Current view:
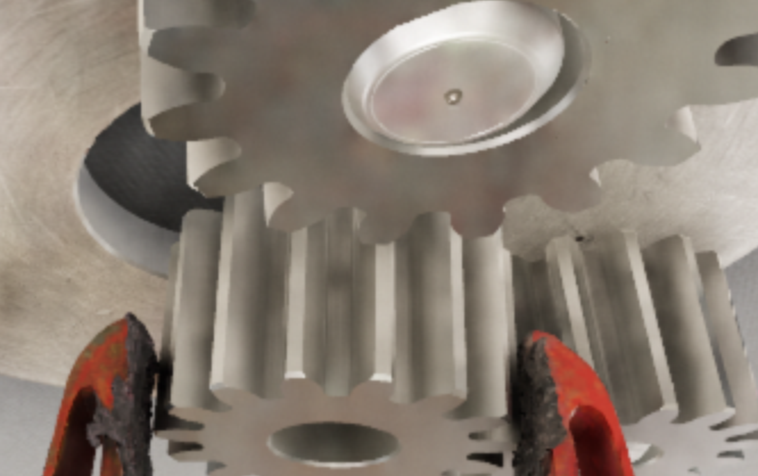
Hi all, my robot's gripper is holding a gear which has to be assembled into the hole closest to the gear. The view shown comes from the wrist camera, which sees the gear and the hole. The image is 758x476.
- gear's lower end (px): (337, 258)
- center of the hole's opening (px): (288, 196)
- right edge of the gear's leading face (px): (509, 257)
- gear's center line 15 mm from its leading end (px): (335, 366)
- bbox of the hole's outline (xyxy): [77, 62, 501, 290]
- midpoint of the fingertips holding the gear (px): (334, 351)
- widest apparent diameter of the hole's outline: 425 px
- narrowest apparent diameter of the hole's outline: 226 px
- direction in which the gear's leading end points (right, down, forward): [0.06, -0.90, 0.43]
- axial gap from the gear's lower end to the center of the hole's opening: 4.0 mm
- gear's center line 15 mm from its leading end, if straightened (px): (349, 367)
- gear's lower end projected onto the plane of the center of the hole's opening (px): (335, 231)
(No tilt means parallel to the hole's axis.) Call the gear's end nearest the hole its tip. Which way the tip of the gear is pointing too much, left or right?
It points too much to the right.
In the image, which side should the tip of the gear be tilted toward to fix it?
Left
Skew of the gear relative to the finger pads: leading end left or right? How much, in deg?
0°
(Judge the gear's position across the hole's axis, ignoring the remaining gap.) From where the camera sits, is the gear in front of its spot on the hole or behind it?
behind
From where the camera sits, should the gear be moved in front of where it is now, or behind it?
in front
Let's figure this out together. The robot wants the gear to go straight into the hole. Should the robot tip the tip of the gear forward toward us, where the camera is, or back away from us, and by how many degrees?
Forward toward us, 2 degrees.
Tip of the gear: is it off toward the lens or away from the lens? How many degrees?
Away from the lens, 2°
